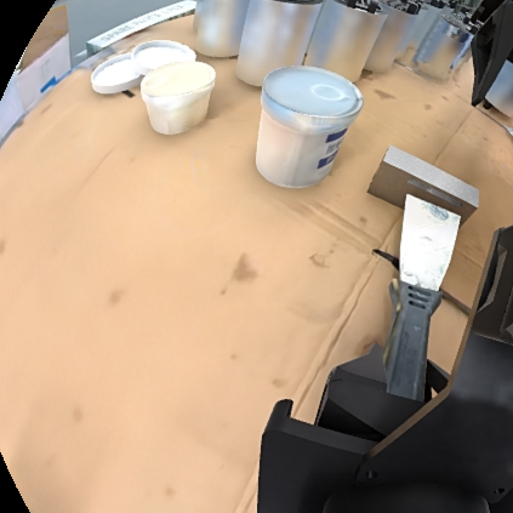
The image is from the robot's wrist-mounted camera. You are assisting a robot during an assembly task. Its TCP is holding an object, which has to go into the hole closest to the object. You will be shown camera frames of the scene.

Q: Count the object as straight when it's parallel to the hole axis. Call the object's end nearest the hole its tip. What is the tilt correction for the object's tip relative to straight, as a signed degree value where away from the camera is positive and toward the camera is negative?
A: -5°
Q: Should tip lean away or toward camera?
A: toward
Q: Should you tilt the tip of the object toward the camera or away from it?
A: toward
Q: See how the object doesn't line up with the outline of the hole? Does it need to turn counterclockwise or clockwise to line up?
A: clockwise
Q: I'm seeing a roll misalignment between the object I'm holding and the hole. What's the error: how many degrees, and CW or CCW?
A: 6° CCW
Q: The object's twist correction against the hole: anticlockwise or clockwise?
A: The twist correction is clockwise.
